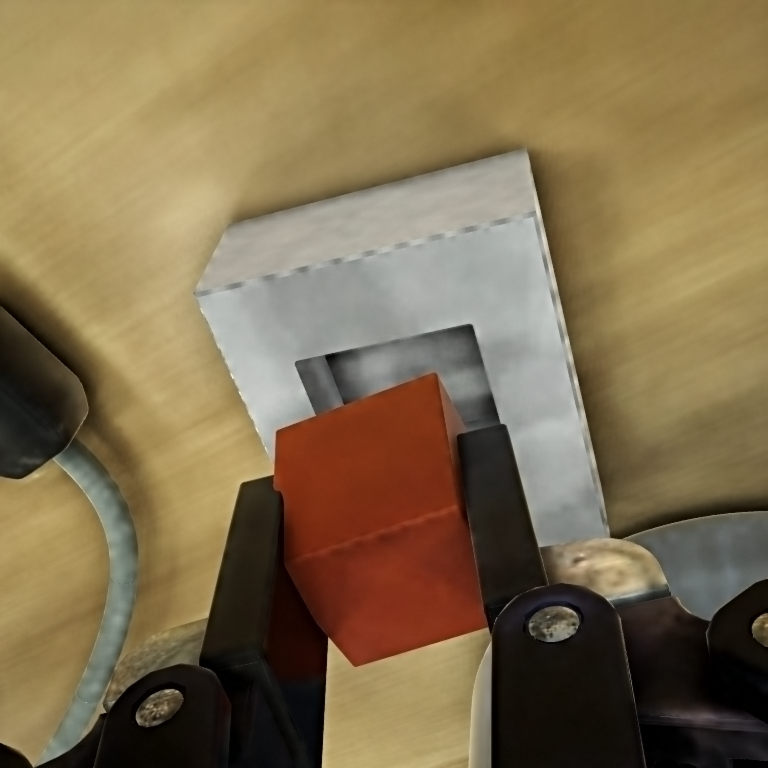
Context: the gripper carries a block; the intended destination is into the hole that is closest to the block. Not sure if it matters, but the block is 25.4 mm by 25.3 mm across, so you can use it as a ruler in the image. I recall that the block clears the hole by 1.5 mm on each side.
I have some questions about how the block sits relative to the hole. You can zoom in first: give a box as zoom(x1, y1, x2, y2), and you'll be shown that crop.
zoom(180, 270, 590, 680)
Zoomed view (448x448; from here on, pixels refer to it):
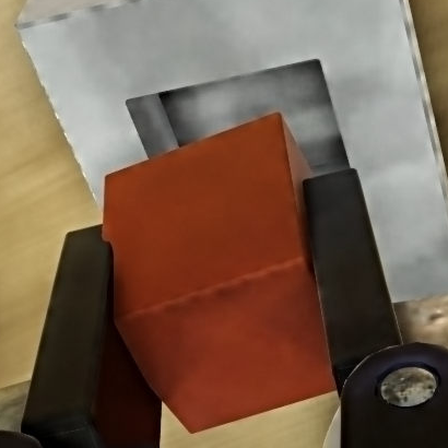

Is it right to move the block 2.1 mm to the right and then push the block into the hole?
Not yet. Swing the block's tail end 8 degrees to the left and 6 degrees nearer to the camera, pivoting on its leading end. Turn it 7 degrees clockwise, as seen from its tail end. Then make that move, and push it straight in.

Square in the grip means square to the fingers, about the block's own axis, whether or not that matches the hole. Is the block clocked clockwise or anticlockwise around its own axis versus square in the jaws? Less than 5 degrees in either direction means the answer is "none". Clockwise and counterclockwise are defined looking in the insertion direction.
anticlockwise

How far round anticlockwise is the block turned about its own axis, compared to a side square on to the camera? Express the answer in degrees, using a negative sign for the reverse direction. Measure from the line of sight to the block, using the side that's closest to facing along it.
20
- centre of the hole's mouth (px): (247,159)
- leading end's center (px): (227,203)
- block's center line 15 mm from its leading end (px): (235,287)
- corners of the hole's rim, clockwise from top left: (123,100), (319,57), (364,216), (185,248)
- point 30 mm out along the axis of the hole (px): (233,306)
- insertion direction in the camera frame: [0.08, -0.56, 0.82]
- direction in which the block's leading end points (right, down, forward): [-0.06, -0.65, 0.76]
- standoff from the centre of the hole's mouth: 10.1 mm
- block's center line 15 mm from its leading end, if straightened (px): (219,278)
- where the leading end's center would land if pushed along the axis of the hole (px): (232,160)
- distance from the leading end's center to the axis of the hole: 2.2 mm
